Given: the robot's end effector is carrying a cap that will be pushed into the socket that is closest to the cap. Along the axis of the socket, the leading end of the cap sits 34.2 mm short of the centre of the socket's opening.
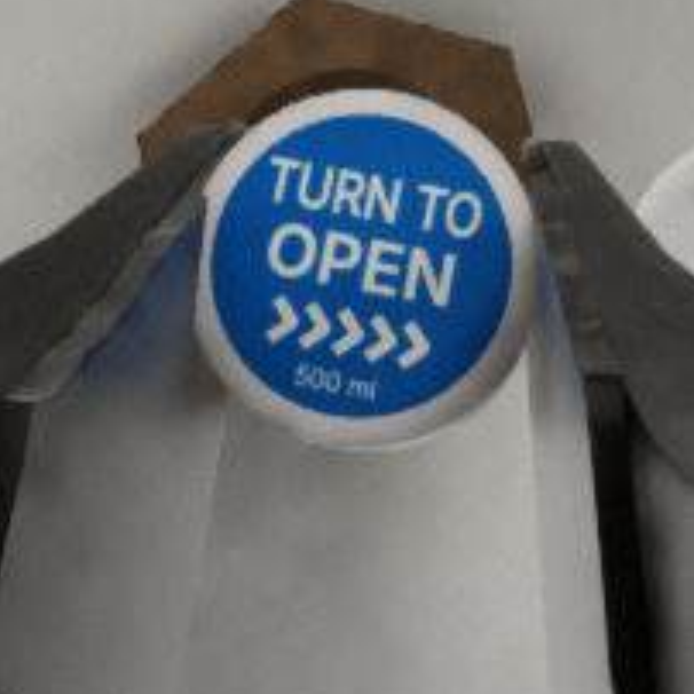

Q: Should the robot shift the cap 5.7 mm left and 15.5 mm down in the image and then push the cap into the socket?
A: Not yet. That move goes the wrong way. Swing the cap's top 3° up in the image, pivoting on its bottom. Shift the cap 5.7 mm left and 15.5 mm up in the image. Then push it straight in.

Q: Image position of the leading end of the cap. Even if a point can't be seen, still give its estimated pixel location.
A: (375, 283)

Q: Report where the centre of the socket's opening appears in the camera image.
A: (347, 196)

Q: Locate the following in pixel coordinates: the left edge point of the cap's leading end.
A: (215, 283)

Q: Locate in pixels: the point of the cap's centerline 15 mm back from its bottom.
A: (363, 265)

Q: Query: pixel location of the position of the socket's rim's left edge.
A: (214, 197)

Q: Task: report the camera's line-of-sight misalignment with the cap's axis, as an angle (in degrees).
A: 7°

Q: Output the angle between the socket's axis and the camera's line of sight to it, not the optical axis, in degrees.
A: 13°

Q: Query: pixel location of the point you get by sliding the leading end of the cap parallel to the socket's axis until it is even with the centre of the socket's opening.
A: (394, 328)

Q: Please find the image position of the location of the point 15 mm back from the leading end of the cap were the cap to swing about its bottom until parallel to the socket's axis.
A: (364, 255)

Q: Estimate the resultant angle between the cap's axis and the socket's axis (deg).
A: 3°
